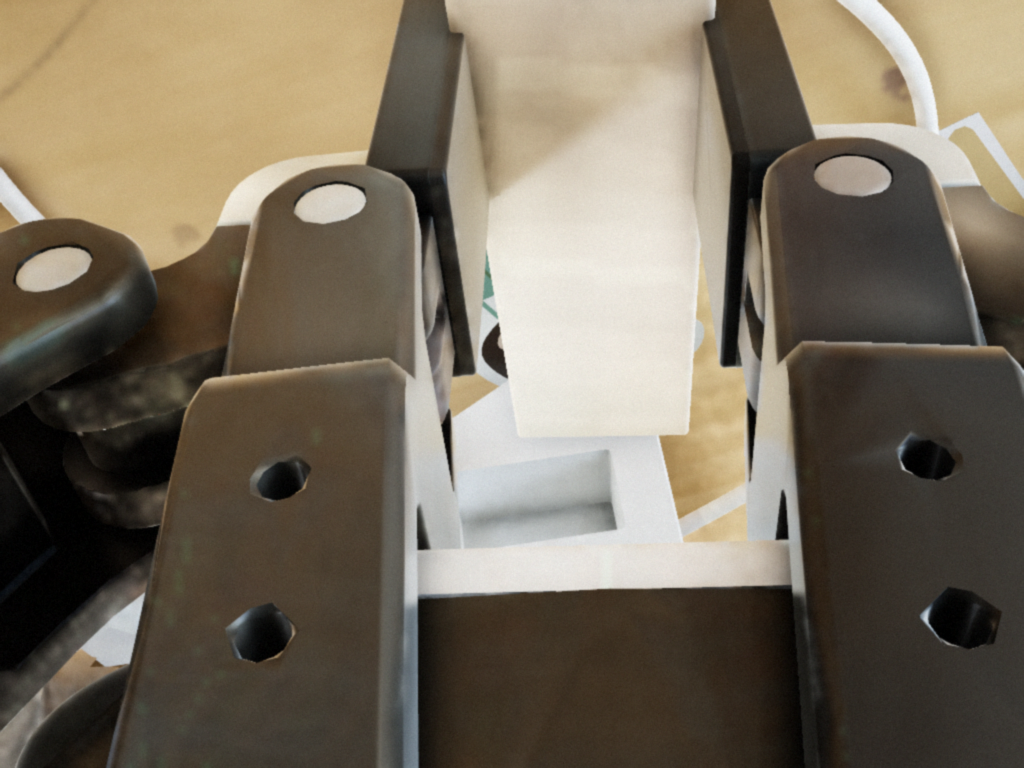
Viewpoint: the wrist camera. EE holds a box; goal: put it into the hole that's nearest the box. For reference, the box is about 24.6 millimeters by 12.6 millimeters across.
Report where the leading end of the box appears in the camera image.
[602, 402]

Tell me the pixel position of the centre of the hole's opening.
[534, 500]

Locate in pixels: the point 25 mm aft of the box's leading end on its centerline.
[596, 291]

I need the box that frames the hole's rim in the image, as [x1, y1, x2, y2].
[447, 448, 626, 553]

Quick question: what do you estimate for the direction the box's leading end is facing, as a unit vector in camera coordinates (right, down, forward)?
[0.10, 0.58, 0.81]

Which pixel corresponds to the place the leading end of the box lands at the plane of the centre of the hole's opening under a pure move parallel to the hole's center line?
[604, 454]

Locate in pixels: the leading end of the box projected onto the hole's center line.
[527, 450]

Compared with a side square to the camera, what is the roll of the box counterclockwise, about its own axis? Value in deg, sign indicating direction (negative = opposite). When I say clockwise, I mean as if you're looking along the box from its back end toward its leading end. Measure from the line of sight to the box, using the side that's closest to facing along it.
-2

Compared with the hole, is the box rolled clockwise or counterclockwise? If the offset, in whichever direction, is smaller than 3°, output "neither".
Clockwise

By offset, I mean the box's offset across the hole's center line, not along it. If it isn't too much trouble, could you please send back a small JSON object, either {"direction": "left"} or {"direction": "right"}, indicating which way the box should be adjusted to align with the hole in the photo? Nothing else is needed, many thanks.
{"direction": "left"}

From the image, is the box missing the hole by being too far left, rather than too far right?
No

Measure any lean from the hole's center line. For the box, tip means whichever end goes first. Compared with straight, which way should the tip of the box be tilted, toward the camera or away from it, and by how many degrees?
Away from the camera, 2°

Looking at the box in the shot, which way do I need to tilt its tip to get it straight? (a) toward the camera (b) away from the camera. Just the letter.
b

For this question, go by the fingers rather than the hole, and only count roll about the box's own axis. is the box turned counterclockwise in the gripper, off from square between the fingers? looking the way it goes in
no

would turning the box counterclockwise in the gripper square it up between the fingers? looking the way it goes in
yes

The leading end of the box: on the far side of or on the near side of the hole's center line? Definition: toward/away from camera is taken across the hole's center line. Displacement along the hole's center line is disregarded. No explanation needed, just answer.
Far side

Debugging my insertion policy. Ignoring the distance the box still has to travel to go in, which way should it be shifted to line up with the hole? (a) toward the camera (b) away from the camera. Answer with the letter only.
a
